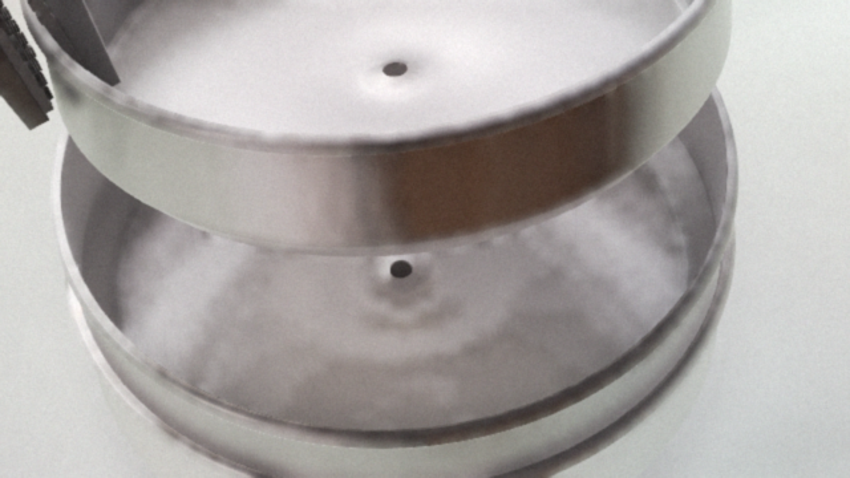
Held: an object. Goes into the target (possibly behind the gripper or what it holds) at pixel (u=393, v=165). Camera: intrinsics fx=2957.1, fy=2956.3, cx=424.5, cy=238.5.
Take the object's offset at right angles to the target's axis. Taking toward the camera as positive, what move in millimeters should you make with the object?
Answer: 6.8 mm

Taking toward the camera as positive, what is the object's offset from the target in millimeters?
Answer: -6.8 mm

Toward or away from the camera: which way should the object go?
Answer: Toward the camera

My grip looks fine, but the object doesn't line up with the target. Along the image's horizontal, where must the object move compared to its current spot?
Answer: To the left of it.

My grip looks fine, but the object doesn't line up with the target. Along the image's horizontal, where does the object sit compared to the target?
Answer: To the right of it.

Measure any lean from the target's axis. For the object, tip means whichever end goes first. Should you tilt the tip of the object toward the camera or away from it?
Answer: away

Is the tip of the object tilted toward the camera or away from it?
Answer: toward

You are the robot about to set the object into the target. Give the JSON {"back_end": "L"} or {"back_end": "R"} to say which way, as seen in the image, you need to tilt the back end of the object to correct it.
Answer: {"back_end": "R"}
